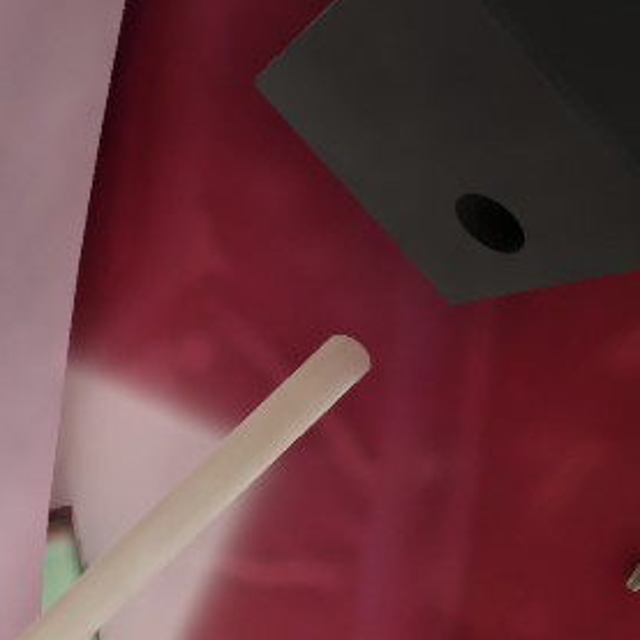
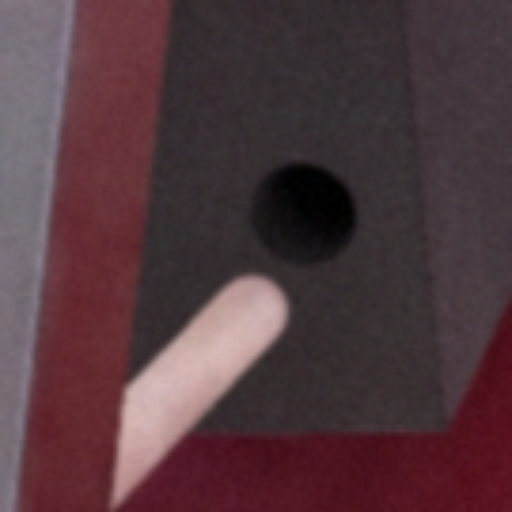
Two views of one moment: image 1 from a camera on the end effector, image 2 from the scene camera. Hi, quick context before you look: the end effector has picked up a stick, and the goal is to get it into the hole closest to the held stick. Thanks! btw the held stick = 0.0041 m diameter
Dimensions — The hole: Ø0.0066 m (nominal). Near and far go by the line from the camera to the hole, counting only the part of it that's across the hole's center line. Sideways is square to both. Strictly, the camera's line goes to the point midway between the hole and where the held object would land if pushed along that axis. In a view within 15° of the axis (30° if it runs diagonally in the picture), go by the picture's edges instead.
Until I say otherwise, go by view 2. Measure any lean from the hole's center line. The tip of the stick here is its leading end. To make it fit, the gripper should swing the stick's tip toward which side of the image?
Left
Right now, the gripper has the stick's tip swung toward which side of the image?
Right
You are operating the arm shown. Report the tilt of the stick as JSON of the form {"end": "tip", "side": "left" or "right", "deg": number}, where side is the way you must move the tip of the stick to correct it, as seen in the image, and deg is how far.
{"end": "tip", "side": "left", "deg": 5}
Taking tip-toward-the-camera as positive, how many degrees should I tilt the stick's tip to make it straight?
6 degrees
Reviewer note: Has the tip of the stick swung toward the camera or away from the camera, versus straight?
The tip has swung 6° away from the camera.
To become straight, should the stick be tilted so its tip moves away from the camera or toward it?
It should be tilted so its tip moves toward the camera.
